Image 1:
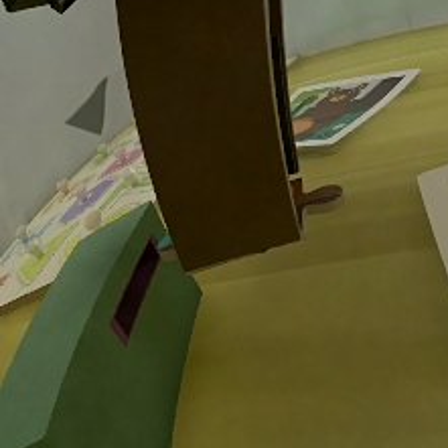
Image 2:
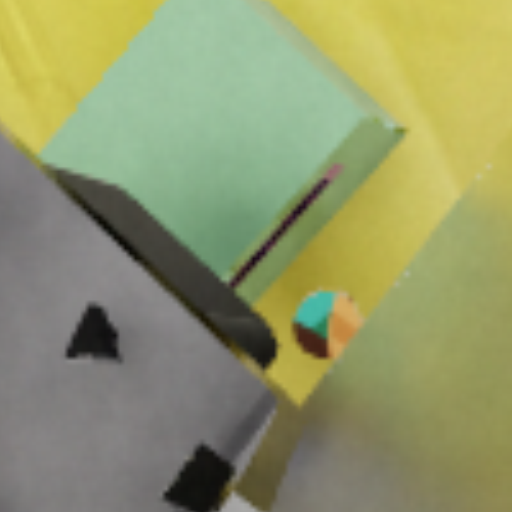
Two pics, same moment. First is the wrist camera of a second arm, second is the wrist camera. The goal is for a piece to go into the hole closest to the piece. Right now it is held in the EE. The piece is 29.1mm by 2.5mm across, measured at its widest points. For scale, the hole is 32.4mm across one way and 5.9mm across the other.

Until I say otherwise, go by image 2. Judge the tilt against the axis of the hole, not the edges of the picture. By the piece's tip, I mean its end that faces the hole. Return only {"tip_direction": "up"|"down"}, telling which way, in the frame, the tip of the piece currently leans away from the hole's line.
{"tip_direction": "down"}
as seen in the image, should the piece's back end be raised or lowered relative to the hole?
it should be lowered.
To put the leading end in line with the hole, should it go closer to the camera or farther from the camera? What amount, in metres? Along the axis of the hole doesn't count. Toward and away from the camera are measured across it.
0.0051 m farther
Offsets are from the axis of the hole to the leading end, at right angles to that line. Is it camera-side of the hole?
Yes.
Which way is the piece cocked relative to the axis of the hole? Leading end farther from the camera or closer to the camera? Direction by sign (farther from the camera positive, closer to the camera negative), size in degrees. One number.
-7
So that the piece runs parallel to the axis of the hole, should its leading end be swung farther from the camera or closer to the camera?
Farther
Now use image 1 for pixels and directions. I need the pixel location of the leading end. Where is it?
[159, 249]
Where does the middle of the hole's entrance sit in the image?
[138, 284]
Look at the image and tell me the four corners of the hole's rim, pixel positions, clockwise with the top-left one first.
[150, 239], [160, 257], [128, 337], [113, 317]
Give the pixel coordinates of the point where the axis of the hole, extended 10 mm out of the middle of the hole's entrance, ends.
[166, 269]
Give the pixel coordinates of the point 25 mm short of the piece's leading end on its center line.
[248, 221]
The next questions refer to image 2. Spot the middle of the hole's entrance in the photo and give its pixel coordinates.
[255, 259]
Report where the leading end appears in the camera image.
[301, 304]
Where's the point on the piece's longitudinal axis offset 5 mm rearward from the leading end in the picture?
[328, 325]
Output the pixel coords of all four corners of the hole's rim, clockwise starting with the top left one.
[321, 178], [331, 180], [193, 335], [178, 339]
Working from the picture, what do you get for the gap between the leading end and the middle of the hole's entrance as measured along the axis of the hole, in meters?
0.0104
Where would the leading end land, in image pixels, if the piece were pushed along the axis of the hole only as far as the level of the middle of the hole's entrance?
[250, 254]
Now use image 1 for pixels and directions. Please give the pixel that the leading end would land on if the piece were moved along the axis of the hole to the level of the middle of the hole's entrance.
[130, 265]
